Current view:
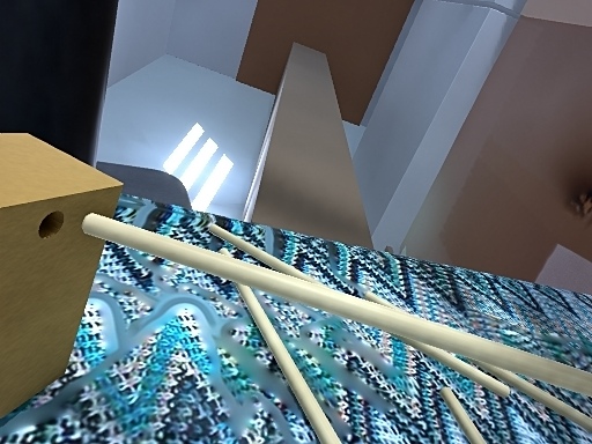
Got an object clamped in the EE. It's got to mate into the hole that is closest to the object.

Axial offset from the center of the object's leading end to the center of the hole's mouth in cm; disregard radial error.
0.6 cm

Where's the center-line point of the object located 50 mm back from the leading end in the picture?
(258, 277)

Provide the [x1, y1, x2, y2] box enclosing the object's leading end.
[79, 211, 90, 232]

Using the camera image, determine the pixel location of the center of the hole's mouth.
(51, 224)

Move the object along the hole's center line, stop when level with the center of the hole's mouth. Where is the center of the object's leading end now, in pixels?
(66, 211)

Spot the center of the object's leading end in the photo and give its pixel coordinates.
(85, 222)

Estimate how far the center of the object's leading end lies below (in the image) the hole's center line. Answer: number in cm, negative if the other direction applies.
-0.5

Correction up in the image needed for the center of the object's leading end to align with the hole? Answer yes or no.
no

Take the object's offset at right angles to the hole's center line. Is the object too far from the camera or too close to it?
Too far from the camera, by 2 mm.

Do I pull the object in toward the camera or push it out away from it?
Pull it in toward the camera, 2 mm.

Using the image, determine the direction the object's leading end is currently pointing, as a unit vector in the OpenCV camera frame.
[-0.94, -0.32, -0.08]

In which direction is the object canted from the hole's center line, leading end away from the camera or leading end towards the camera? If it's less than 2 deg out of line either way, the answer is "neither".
towards

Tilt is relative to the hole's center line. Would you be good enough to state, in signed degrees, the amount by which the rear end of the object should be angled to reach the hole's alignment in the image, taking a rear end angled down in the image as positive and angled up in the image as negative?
+11°
